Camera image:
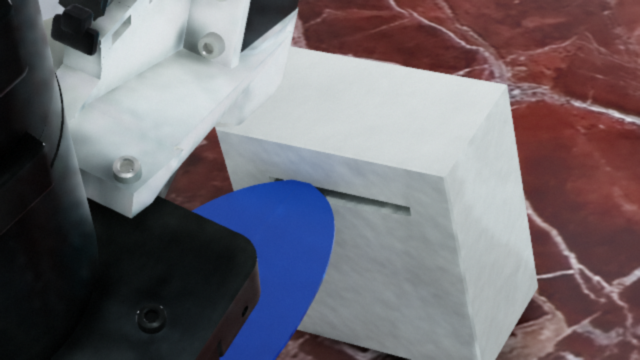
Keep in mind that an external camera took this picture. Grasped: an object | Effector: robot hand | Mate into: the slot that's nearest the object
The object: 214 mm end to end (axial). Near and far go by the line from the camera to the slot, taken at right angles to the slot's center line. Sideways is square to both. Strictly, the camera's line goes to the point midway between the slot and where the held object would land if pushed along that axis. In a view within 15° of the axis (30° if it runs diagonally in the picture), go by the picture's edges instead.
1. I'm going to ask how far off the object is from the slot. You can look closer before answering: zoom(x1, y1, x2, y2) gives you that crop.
zoom(110, 20, 450, 360)
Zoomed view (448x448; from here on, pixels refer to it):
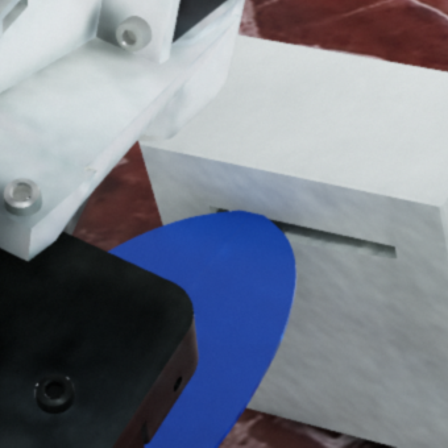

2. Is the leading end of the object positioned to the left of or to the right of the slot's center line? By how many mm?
11 mm left

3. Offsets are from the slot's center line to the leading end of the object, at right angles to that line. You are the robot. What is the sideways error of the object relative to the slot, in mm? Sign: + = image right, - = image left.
-11 mm

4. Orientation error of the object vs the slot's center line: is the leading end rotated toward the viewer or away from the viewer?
Away

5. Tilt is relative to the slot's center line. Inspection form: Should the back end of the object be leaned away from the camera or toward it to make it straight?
The back end should be leaned 5° away from the camera.

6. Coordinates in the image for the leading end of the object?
(252, 214)

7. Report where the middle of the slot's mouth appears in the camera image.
(302, 235)

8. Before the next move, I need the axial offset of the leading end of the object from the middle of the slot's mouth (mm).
2

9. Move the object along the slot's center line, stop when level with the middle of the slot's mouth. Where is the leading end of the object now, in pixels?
(255, 210)

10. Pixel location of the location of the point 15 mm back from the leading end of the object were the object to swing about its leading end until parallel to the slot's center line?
(218, 259)
